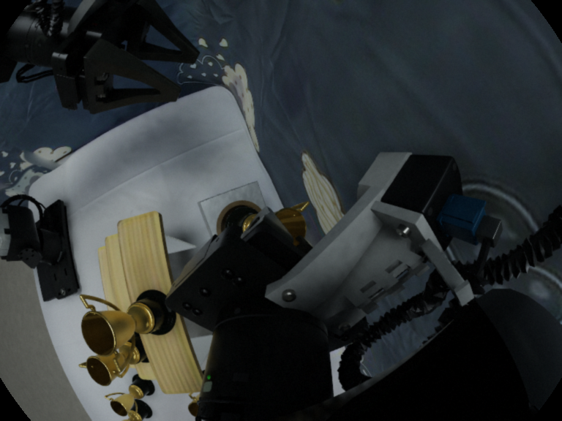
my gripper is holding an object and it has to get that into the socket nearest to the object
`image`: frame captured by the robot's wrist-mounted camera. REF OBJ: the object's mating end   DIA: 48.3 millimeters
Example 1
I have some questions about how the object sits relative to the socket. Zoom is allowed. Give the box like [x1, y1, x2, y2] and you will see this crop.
[200, 170, 320, 290]
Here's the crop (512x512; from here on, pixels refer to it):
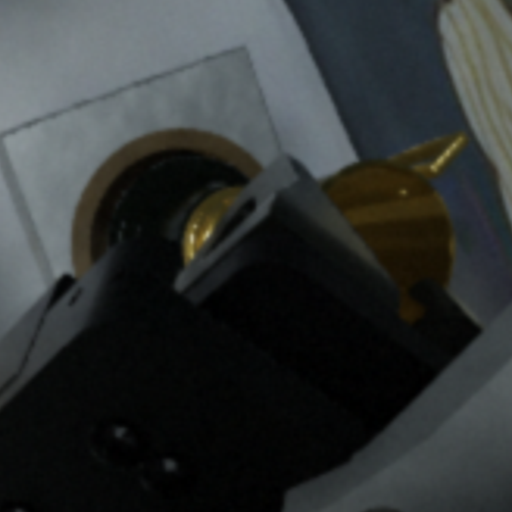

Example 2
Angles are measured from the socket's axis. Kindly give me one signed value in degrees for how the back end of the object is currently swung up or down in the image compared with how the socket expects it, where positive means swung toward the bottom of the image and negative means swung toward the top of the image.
-6°

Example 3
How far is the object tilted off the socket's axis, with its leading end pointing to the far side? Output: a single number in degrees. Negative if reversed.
-2
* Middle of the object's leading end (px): [194, 247]
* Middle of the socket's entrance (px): [182, 242]
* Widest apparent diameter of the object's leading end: 182 px
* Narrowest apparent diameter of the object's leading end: 169 px
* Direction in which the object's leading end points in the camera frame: [-0.49, 0.07, 0.87]
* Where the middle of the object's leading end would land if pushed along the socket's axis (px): [182, 243]
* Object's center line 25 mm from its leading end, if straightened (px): [225, 256]
